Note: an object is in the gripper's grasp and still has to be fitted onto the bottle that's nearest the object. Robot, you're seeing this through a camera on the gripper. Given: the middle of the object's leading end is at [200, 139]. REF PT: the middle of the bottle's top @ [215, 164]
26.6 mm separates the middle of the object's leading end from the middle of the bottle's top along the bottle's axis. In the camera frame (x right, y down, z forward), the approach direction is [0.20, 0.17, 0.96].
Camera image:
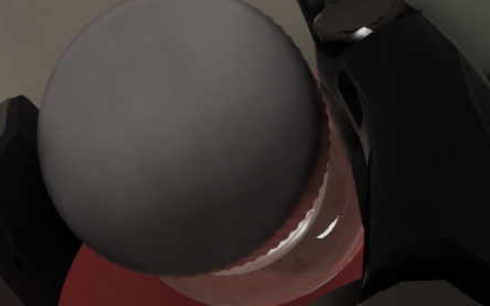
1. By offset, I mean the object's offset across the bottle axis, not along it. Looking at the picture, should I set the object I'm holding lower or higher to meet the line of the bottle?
lower
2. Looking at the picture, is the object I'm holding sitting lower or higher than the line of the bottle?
higher
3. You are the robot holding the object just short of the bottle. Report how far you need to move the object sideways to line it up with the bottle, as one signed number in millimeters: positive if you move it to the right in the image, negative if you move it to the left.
-4 mm
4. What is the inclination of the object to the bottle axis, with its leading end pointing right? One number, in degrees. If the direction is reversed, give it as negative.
-0.3
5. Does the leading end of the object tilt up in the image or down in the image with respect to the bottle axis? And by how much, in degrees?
up, 0.7°
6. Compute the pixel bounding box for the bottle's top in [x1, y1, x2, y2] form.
[117, 64, 318, 270]
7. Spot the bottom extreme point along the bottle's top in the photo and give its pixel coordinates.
[214, 272]
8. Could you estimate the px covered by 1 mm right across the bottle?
4.9
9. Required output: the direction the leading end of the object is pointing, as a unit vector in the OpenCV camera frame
[0.20, 0.16, 0.97]
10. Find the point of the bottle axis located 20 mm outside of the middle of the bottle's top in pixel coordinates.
[189, 154]
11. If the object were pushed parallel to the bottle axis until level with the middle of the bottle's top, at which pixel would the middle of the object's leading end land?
[232, 156]
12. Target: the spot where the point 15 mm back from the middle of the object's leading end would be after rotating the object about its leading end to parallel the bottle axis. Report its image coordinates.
[174, 126]
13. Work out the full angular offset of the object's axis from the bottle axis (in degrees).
0.7°
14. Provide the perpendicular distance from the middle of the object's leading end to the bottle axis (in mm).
4 mm
